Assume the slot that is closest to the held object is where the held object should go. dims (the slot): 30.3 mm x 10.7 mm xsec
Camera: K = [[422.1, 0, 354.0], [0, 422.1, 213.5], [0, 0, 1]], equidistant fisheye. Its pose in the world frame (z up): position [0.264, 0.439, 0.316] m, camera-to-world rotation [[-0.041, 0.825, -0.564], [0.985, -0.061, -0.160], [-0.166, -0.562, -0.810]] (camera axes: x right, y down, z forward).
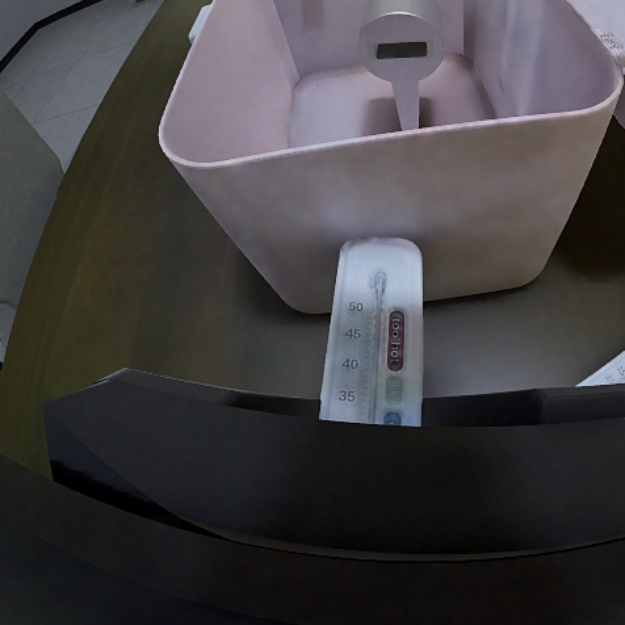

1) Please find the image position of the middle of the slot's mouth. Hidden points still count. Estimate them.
(400, 50)

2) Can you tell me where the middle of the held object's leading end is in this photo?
(381, 243)

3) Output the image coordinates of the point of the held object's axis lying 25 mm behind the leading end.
(378, 299)

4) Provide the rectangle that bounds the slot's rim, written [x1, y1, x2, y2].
[372, 41, 427, 59]

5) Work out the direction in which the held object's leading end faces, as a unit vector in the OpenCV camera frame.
[0.08, -0.72, 0.69]

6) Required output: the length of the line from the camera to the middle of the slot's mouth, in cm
24.3 cm

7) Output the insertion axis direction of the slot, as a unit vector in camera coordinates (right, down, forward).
[0.12, -0.83, 0.55]

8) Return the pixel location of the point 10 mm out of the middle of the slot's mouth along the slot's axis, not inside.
(399, 60)

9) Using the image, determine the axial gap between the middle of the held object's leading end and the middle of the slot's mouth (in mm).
122.8

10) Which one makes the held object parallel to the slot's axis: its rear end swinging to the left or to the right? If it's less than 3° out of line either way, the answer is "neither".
neither

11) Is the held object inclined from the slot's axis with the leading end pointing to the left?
yes

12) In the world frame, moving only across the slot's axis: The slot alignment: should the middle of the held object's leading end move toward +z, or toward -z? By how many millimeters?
2.6 mm +z

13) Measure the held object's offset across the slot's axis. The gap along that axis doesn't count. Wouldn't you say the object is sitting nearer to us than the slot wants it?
No

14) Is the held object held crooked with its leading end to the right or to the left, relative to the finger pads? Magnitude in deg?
0°

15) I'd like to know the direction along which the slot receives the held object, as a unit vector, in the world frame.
[-1.00, 0.08, 0.00]

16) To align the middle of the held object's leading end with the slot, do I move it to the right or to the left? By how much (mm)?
0.5 mm right

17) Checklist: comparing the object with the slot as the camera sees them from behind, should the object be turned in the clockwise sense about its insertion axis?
No

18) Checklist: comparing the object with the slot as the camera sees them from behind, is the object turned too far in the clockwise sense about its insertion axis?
Yes

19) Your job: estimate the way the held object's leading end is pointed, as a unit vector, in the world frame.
[-0.99, 0.02, -0.17]

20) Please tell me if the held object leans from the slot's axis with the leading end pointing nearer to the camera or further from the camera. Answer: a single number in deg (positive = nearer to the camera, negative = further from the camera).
-10

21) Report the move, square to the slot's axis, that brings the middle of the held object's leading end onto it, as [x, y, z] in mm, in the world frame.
[0.1, 0.9, 2.6]

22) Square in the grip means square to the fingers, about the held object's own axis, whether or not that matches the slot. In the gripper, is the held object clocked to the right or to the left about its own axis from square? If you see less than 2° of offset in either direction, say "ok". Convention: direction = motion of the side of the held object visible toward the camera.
ok
